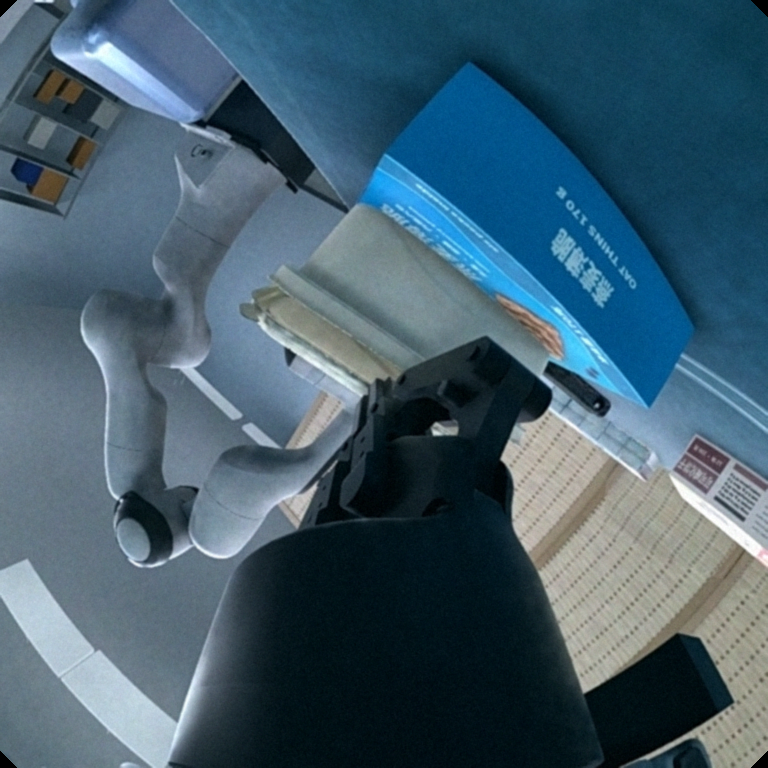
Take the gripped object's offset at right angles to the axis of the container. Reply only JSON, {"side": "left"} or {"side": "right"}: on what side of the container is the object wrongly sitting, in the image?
{"side": "left"}
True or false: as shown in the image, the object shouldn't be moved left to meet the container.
True
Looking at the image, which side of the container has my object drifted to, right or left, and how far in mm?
Left, 3.8 mm
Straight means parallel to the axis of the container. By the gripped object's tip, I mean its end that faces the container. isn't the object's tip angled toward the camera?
yes
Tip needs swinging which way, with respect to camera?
Away from the camera.
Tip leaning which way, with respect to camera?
Toward the camera.
